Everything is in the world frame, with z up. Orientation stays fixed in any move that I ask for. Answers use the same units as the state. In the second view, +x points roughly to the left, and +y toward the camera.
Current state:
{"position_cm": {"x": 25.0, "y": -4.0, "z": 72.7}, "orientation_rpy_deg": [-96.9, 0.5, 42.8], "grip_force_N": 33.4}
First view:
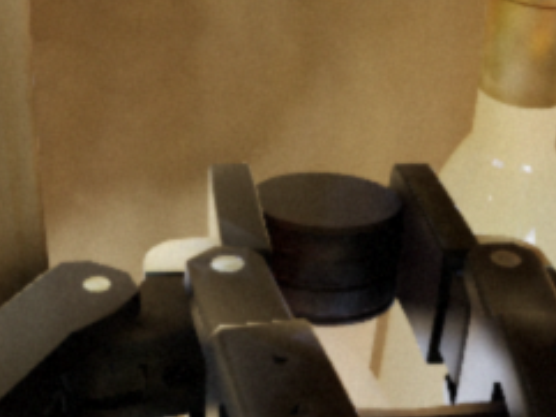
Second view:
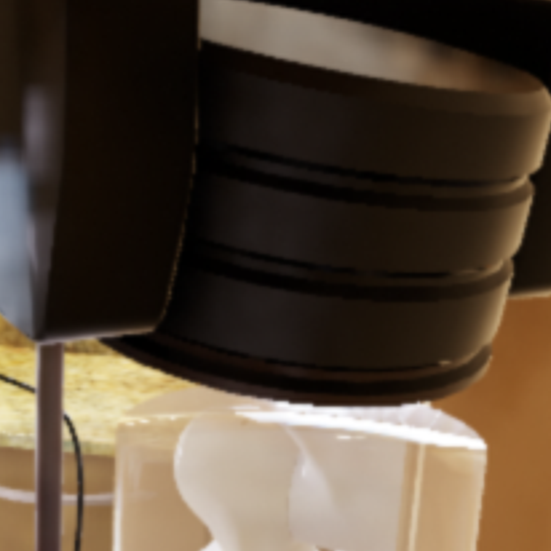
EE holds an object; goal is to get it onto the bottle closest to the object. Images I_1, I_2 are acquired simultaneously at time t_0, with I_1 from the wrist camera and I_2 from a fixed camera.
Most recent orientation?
[-96.9, 0.5, 42.8]

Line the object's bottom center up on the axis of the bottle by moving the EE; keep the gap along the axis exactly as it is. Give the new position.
{"x": 24.7, "y": -3.7, "z": 72.7}
